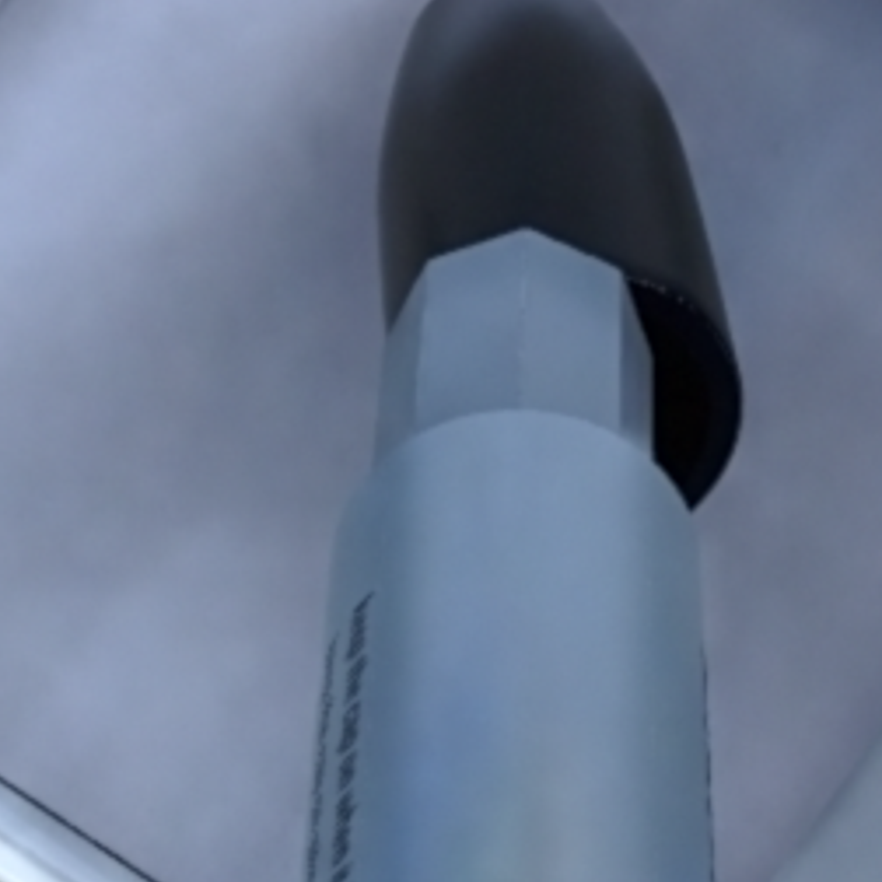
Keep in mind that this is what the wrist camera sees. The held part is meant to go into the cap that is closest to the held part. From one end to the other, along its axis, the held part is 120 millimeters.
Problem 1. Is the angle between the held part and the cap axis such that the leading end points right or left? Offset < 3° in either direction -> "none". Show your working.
Leading end at (517, 351)
50 mm back along its center line: (501, 804)
If it were straight, that would be at (591, 860)
The difference has a component of 80.0 px left
At about 19.21 px/mm, that's 80.0 / 19.21 = 4.2 mm
Its back end leans asin(4.2 / 50) = 5° that way, so its leading end points right
=> right

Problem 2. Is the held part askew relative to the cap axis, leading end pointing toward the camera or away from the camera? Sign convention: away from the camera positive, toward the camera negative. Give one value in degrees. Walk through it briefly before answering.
Leading end at (517, 351)
50 mm back along its center line: (501, 804)
If it were straight, that would be at (591, 860)
The difference has a component of 65.3 px toward the camera
At about 14.9 px/mm, that's 65.3 / 14.9 = 4.4 mm
Its back end leans asin(4.4 / 50) = 5° that way, so its leading end points away from the camera
=> 5

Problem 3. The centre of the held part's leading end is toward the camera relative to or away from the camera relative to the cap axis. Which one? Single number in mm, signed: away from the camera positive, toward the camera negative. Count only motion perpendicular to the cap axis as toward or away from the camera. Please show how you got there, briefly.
Leading end at (517, 351), cap at (569, 424)
Gap along the axis ≈ 3.9 mm
Pushed straight in, it lands at (512, 317)
Its miss has a component of 115.3 px toward the camera
Scale that way ≈ 13.62 px/mm
Offset = 115.3 / 13.62 = 8.5 mm
=> -8.5

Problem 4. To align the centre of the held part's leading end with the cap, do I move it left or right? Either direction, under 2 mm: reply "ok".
right
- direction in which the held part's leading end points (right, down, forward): [0.10, -0.64, 0.76]
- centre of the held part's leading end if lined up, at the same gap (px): (574, 458)
